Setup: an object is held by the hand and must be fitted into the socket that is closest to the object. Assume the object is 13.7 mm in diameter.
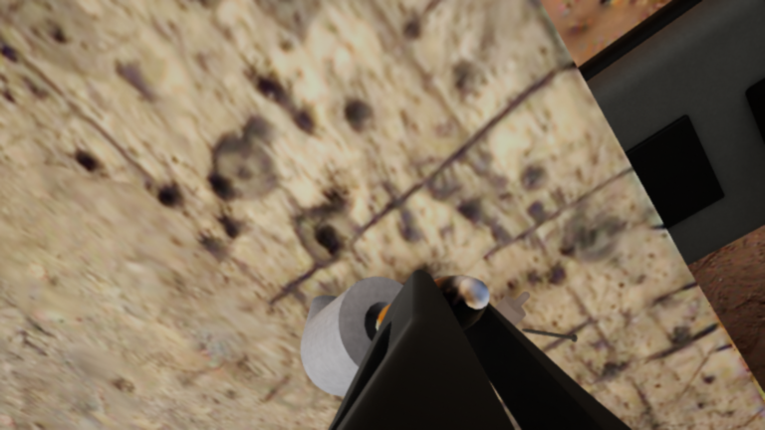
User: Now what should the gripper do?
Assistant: Swing the object's back end 2 degrees toward the top of the picture and 13 degrees away from the viewer, pivoting on its leading end. Shift the object 2 mm toward the top of the picture. Then slide it straight in.
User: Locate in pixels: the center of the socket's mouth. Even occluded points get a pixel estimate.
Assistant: [386, 325]
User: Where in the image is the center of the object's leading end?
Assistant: [396, 326]
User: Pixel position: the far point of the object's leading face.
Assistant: [415, 316]
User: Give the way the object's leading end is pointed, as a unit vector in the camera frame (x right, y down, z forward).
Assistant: [-0.30, 0.37, 0.88]
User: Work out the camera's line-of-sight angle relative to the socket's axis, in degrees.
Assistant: 32 degrees
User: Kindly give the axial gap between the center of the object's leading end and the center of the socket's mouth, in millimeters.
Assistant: 6 mm
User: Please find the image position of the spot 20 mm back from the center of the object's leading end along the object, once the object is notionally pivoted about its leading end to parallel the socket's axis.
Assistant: [434, 306]
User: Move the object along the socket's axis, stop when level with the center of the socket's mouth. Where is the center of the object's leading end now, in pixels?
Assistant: [388, 330]
